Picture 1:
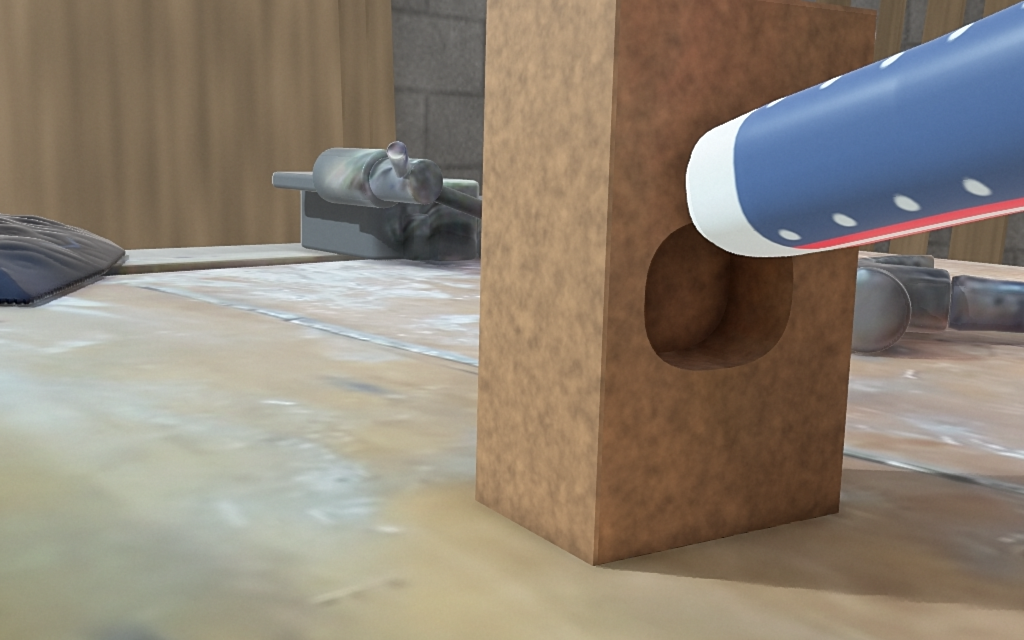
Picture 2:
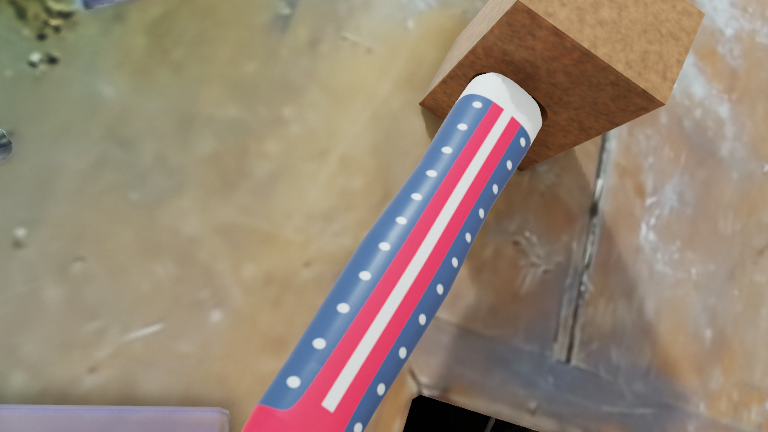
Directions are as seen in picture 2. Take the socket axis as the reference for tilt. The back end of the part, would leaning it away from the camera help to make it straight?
Yes
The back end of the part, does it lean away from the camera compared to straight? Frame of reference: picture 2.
No
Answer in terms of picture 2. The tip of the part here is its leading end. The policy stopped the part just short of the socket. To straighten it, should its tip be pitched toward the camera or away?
Its tip should be pitched toward the camera.
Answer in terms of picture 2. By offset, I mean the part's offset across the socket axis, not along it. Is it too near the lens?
Yes
